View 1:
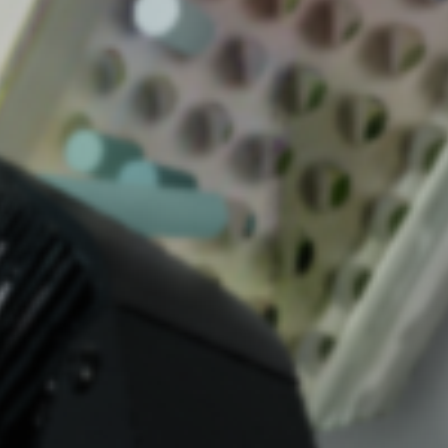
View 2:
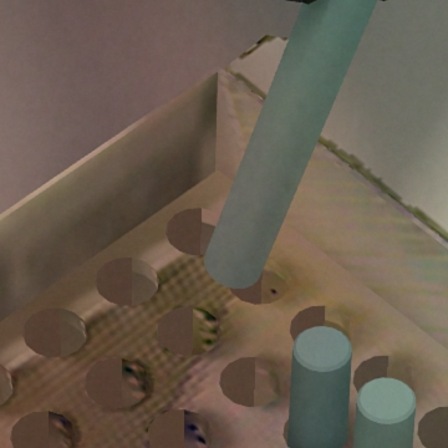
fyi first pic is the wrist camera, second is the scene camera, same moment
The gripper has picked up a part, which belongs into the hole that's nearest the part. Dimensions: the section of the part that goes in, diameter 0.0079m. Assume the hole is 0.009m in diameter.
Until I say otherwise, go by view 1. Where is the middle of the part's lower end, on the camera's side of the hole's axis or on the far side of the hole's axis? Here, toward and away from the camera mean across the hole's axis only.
camera's side
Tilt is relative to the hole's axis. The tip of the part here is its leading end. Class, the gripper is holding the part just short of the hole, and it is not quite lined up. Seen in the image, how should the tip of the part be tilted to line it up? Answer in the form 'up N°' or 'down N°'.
down 5°
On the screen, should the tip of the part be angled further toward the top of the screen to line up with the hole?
No
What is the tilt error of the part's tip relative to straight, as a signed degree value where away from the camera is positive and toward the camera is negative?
-12°
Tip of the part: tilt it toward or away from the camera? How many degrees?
Away, 12°
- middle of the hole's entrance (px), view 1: (232, 221)
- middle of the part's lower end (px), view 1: (209, 215)
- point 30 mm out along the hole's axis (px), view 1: (172, 207)
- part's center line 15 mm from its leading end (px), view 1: (157, 211)
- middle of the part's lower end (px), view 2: (231, 267)
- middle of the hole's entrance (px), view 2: (251, 381)
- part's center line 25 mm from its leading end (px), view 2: (279, 150)
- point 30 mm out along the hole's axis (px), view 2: (257, 238)
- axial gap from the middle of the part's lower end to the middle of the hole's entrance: 22.1 mm
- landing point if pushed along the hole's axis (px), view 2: (228, 372)
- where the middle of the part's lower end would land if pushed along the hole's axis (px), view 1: (250, 224)
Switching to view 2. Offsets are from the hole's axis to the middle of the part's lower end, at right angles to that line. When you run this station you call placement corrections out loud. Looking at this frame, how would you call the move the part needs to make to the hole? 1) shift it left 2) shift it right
2
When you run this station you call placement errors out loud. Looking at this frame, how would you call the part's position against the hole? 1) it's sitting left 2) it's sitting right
1
